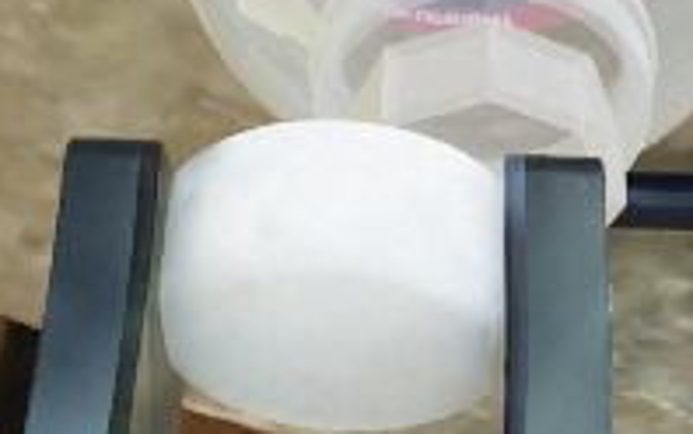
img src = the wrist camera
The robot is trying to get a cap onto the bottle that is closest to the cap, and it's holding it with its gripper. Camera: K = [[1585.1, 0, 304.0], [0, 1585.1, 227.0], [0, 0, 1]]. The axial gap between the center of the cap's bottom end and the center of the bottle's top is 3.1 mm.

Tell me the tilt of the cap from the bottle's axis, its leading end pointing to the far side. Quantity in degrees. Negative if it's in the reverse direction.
-11
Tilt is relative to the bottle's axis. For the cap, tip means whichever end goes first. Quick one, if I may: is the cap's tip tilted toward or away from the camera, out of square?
Toward
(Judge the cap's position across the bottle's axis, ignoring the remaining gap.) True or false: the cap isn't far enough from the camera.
False
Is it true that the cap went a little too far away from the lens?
Yes
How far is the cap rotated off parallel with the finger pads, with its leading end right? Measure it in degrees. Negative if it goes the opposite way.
0
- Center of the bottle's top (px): (479, 195)
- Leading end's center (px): (341, 227)
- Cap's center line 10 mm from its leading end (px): (332, 345)
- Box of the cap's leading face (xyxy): [162, 117, 524, 319]
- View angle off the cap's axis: 57°
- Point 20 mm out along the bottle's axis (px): (480, 407)
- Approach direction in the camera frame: [0.07, -0.71, 0.70]
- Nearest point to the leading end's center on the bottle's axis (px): (480, 225)
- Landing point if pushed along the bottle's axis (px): (344, 198)
